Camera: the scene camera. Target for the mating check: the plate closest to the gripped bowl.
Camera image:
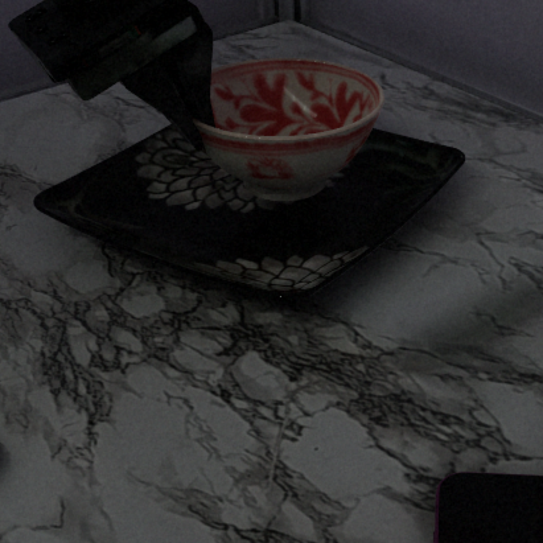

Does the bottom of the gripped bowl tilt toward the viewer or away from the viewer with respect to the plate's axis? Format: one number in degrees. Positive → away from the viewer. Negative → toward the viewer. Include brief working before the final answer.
If it were straight, the gripped bowl would be seen about 61° from end-on
It's seen about 62° from end-on
Its back end leans 62 - 61 = 1° away from the viewer, so its bottom points toward the viewer
Answer: -1
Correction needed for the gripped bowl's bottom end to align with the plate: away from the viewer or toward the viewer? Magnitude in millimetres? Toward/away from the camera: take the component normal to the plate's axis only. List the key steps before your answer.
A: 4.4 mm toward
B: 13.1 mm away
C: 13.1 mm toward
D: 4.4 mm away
Bottom at (285, 182), plate at (261, 180)
Gap along the axis ≈ 0.5 mm
Pushed straight in, it lands at (285, 183)
Its miss has a component of 3.5 px toward the viewer
Scale that way ≈ 0.79 px/mm
Offset = 3.5 / 0.79 = 4.4 mm
Answer: D
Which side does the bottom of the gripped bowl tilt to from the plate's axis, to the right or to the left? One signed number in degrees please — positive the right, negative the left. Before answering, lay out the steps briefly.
Bottom at (285, 182)
50 mm back along its center line: (282, 105)
If it were straight, that would be at (282, 106)
The difference has a component of 0.1 px to the right
At about 1.75 px/mm, that's 0.1 / 1.75 = 0.1 mm
Its back end leans asin(0.1 / 50) = 0° that way
Answer: 0
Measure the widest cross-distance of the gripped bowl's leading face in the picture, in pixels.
83
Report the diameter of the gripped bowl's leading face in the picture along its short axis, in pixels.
38
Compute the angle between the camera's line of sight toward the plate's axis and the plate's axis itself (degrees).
62
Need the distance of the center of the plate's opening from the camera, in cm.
62.8 cm
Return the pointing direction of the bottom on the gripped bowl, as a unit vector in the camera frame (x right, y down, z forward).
[-0.03, 0.86, 0.50]
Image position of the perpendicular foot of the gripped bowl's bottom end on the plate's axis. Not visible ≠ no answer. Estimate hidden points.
(261, 179)
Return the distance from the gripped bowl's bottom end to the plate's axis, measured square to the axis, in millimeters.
15.1
